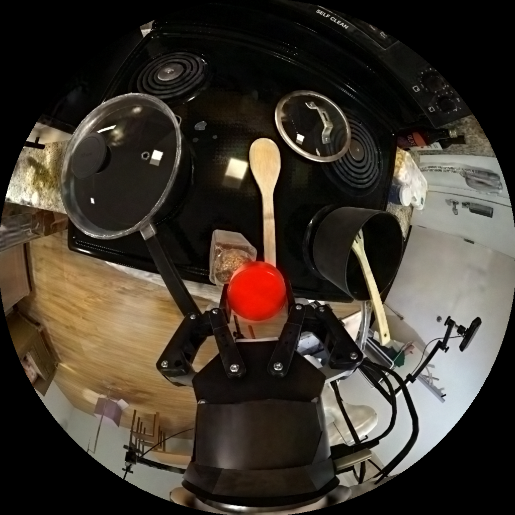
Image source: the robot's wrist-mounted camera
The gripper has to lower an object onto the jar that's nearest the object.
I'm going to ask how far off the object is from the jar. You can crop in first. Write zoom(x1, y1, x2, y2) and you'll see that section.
zoom(190, 210, 310, 330)
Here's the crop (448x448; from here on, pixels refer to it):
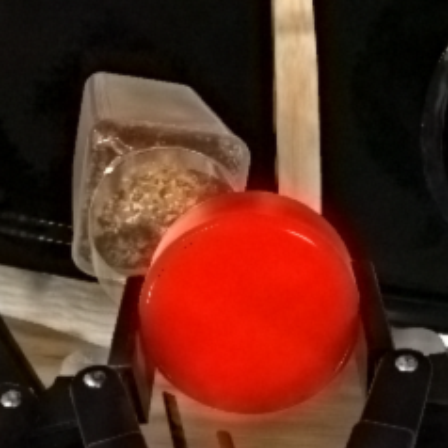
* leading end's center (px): (251, 289)
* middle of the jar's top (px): (174, 248)
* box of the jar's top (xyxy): [91, 168, 255, 320]
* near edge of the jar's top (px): (141, 174)
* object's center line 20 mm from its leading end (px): (249, 320)
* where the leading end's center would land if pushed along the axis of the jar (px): (232, 253)
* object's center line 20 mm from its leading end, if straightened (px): (270, 325)

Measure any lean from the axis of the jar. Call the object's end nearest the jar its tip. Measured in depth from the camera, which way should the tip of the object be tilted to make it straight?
Toward the camera

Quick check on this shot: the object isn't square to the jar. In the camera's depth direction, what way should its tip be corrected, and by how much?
Toward the camera, 10°

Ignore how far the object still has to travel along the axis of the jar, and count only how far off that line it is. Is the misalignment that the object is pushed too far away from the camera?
Yes

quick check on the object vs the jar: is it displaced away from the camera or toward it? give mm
away from the camera, 9.4 mm

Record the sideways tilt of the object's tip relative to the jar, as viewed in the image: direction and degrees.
Right, 13°

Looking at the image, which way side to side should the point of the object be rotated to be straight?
Left

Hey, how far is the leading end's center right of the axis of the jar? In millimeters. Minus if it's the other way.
15.7
